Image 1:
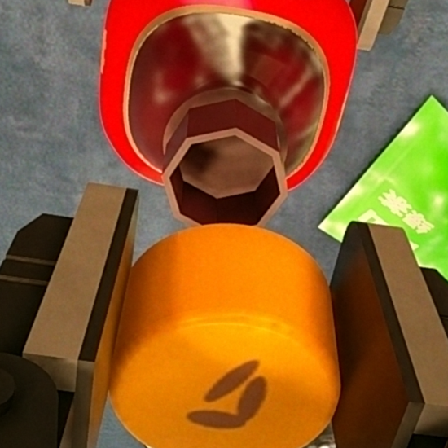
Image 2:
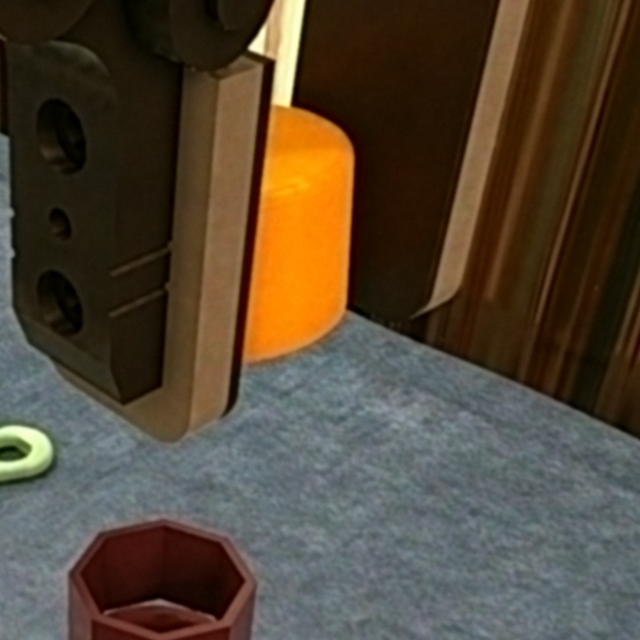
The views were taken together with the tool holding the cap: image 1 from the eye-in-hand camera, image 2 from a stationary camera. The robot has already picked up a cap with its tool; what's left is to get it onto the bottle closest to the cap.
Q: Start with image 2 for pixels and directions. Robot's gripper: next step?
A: Swing the cap's rear end 4° right and 3° towards the camera, pivoting on its leading end. Shift the cap 3 mm left and 2 mm away from the camera. Then slide it straight on.
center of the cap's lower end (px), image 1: [226, 305]
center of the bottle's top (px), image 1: [225, 185]
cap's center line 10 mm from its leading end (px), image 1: [225, 355]
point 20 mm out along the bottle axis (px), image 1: [225, 241]
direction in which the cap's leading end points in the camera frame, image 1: [0.01, -0.61, 0.79]
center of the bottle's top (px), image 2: [162, 576]
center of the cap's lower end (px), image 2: [207, 300]
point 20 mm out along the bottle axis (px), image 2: [169, 454]
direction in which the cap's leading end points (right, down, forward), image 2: [0.06, 0.80, 0.60]
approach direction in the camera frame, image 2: [0.00, 0.76, 0.65]
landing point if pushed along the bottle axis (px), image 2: [185, 590]
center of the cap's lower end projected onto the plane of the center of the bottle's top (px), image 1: [226, 167]
